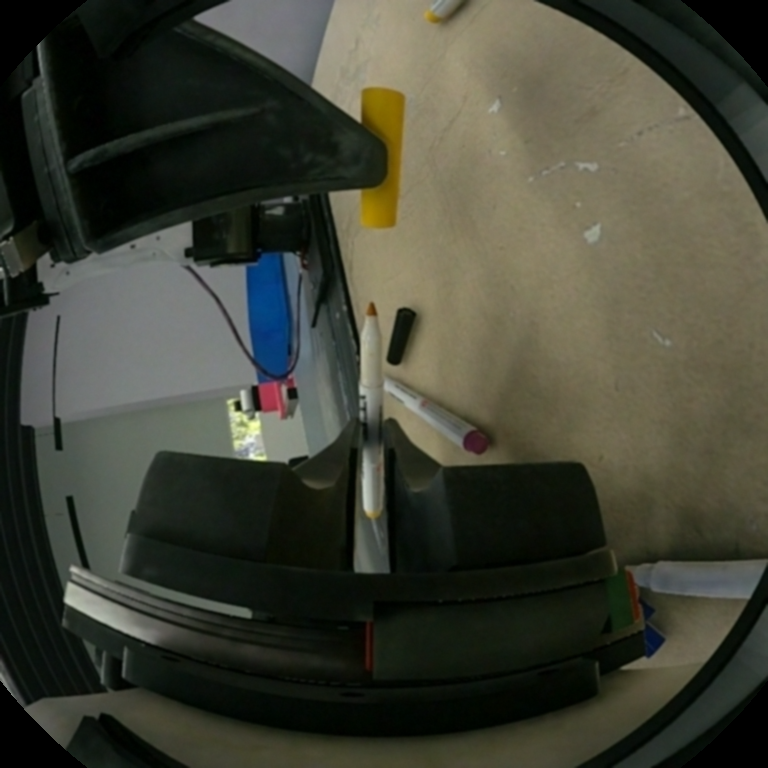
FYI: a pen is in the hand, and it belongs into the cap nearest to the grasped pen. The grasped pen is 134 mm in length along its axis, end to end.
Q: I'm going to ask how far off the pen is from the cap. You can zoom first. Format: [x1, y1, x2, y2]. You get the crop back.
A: [220, 160, 470, 410]
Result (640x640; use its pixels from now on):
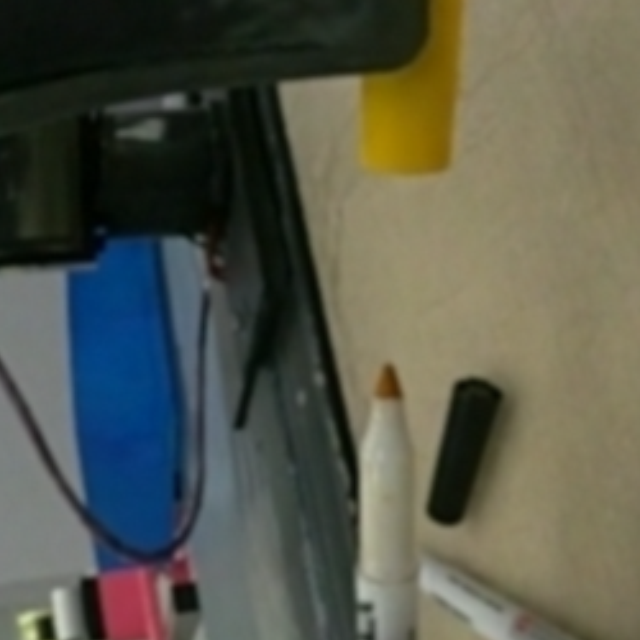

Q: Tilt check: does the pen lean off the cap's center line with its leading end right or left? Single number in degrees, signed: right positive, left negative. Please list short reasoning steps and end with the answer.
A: Leading end at (388, 363)
30 mm back along its center line: (389, 546)
If it were straight, that would be at (387, 532)
The difference has a component of 2.1 px right
At about 6.55 px/mm, that's 2.1 / 6.55 = 0.3 mm
Its back end leans asin(0.3 / 30) = 1° that way, so its leading end points left
Answer: -1

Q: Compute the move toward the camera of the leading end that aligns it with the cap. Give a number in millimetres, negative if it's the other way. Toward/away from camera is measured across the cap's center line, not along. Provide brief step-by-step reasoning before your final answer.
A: Leading end at (388, 363), cap at (406, 162)
Gap along the axis ≈ 27.1 mm
Pushed straight in, it lands at (391, 167)
Its miss has a component of 4.9 px toward the camera
Scale that way ≈ 2.38 px/mm
Offset = 4.9 / 2.38 = 2.1 mm
Answer: -2.1

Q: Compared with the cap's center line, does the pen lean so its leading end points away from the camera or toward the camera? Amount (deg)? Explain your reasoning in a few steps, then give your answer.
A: Leading end at (388, 363)
30 mm back along its center line: (389, 546)
If it were straight, that would be at (387, 532)
The difference has a component of 14.3 px toward the camera
At about 4.37 px/mm, that's 14.3 / 4.37 = 3.3 mm
Its back end leans asin(3.3 / 30) = 6° that way, so its leading end points away from the camera
Answer: Away, 6°

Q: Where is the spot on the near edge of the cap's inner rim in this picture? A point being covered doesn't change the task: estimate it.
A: (406, 174)

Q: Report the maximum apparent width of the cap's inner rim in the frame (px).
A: 78 px

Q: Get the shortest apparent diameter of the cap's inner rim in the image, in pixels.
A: 22 px

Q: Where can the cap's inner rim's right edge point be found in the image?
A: (446, 164)

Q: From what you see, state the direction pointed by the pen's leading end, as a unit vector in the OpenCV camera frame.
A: [0.02, -0.79, -0.61]
